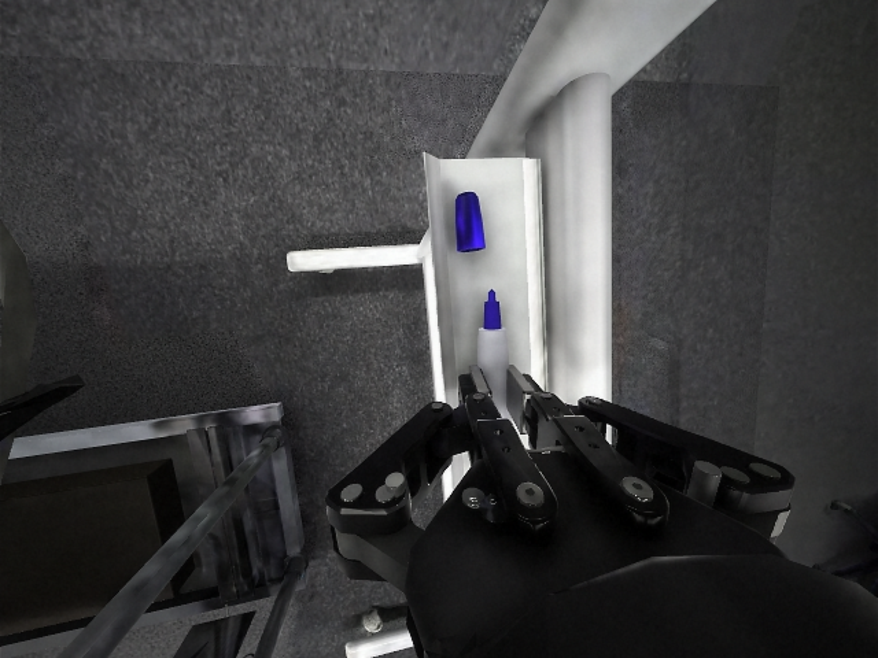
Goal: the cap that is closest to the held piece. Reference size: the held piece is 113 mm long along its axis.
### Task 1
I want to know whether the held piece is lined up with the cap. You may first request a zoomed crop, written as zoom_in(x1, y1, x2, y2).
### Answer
zoom_in(430, 180, 570, 320)
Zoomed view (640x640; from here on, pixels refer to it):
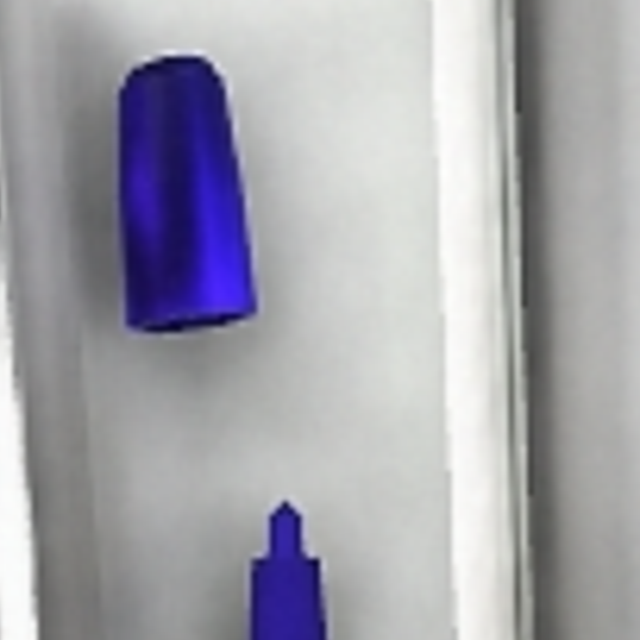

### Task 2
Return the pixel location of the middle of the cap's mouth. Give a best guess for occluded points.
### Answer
[192, 323]

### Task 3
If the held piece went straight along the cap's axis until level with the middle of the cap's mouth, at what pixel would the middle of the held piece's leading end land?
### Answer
[268, 314]

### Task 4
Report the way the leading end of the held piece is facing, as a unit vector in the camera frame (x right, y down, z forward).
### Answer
[-0.05, -0.99, -0.14]

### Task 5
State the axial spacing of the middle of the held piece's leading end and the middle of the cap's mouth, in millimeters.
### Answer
22

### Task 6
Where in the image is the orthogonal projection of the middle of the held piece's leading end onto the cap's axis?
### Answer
[209, 507]

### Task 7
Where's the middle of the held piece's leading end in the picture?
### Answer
[284, 499]

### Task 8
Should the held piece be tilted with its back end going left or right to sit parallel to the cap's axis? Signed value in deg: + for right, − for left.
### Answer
3.6

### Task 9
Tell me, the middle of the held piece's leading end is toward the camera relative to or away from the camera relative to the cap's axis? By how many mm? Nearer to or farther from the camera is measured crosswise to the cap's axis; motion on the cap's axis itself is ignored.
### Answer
Unclear from this view: somewhere between 5 mm toward and 20 mm away. I'd look again from closer, or from another side.
